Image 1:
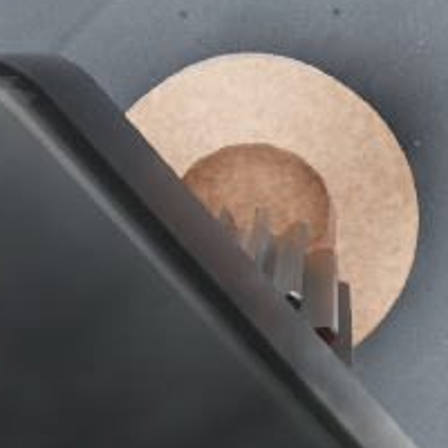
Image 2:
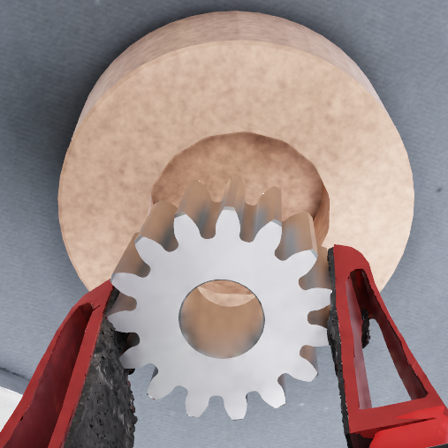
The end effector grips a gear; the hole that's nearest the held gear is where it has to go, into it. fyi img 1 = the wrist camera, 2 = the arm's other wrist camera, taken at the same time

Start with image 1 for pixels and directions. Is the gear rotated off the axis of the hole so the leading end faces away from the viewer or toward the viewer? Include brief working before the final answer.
Leading end at (248, 295)
10 mm back along its center line: (241, 325)
If it were straight, that would be at (248, 318)
The difference has a component of 7.3 px away from the viewer
At about 4.86 px/mm, that's 7.3 / 4.86 = 1.5 mm
Its tail end leans asin(1.5 / 10) = 9° that way, so its leading end points toward the viewer
=> toward
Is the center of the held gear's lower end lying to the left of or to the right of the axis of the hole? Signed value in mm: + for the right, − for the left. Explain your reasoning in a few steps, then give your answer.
Leading end at (248, 295), hole at (251, 227)
Gap along the axis ≈ 31.0 mm
Pushed straight in, it lands at (247, 242)
Its miss has a component of 4.1 px to the left
Scale that way ≈ 3.87 px/mm
Offset = 4.1 / 3.87 = 1.1 mm
=> -1.1
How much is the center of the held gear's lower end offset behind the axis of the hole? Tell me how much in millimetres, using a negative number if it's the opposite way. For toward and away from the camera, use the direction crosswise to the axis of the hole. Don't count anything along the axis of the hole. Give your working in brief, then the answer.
Image 1: leading end at (248, 295), hole at (251, 227)
Image 2: leading end at (229, 272), hole at (240, 217)
Let g be the gap along the axis, d the offset away from image 1's camera, and s the offset to the right in image 1
s ≈ -1.1 mm
In image 1 it looks 14.0 mm out along the axis: 0.33 g + 0.95 d + 0.01 s = 14.0
In image 2 it looks 11.4 mm out along the axis: 0.45 g - 0.43 d + 0.78 s = 11.4
Solving: g = 31.0 mm, d = 4.0 mm
=> 4.0
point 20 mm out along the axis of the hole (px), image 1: (252, 256)
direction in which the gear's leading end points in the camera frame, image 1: [0.12, -0.29, 0.95]
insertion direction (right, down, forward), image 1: [-0.02, -0.15, 0.99]
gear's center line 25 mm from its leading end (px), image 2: (221, 318)
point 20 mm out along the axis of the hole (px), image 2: (243, 258)
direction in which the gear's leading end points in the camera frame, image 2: [-0.03, -0.33, 0.94]
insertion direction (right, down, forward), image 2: [-0.10, -0.50, 0.86]
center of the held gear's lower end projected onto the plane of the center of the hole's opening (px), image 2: (226, 208)
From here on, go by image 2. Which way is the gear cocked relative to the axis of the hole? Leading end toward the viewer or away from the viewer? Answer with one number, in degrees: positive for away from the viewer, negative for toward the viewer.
11
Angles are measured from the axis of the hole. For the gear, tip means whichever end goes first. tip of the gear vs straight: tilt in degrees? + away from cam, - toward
+11°
